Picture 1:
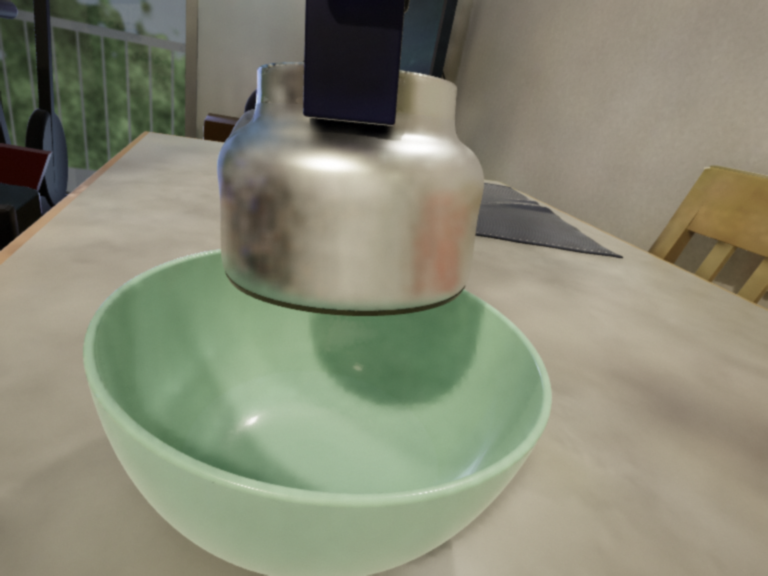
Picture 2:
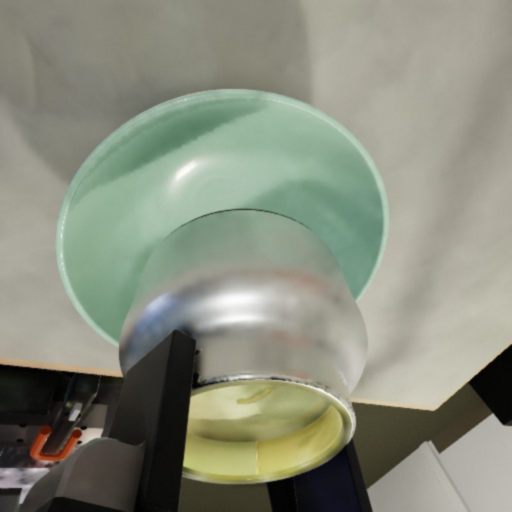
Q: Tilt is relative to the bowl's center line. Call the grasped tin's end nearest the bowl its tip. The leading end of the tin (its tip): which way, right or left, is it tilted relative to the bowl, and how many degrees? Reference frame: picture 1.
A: Right, 6°

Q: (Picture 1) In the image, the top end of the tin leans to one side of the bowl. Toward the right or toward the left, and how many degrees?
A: Toward the left, 6°

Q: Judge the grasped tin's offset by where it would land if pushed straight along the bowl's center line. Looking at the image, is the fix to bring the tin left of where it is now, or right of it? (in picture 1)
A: The fix is to bring it left.

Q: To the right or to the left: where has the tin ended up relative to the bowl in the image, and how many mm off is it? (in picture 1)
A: To the right, 1 mm

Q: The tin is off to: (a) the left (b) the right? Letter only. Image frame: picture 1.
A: b

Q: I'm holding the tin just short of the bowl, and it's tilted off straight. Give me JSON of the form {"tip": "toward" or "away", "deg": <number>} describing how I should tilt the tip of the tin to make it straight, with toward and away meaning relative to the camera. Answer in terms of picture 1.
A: {"tip": "away", "deg": 6}

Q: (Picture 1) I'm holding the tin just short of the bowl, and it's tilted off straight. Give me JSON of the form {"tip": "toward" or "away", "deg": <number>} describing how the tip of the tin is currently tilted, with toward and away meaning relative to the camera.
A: {"tip": "toward", "deg": 6}

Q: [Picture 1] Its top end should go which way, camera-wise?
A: Toward the camera.

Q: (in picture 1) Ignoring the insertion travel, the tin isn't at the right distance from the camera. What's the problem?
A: It's too far from the camera.

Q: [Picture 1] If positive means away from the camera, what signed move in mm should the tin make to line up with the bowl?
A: -2 mm

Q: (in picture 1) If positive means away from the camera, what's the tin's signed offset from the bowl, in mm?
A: +2 mm
